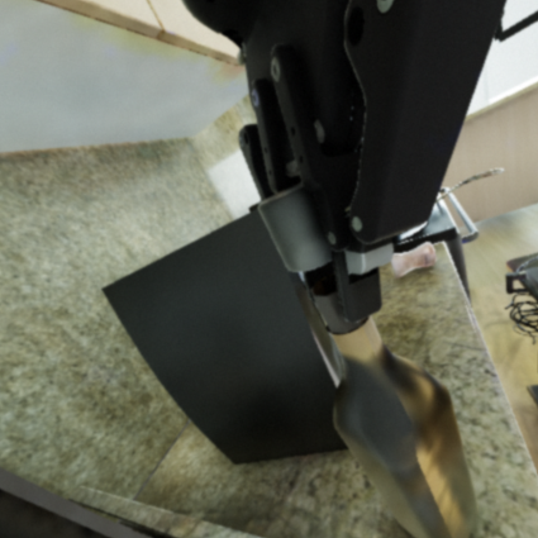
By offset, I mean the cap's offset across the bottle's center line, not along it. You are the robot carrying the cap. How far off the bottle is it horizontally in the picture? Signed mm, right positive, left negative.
-2 mm
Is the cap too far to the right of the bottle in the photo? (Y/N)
N
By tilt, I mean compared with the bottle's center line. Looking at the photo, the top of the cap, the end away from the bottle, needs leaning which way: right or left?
left
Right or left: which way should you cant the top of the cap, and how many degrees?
Left, 2.7 degrees
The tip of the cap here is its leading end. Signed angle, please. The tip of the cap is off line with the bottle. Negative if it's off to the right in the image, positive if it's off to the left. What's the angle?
2.7°
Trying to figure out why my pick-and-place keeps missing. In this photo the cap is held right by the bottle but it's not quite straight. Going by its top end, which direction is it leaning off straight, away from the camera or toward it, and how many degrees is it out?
Toward the camera, 2.6°
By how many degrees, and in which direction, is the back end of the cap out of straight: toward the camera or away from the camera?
2.6°, toward the camera
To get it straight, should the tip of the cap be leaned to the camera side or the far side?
Lean it 2.6° to the camera side.
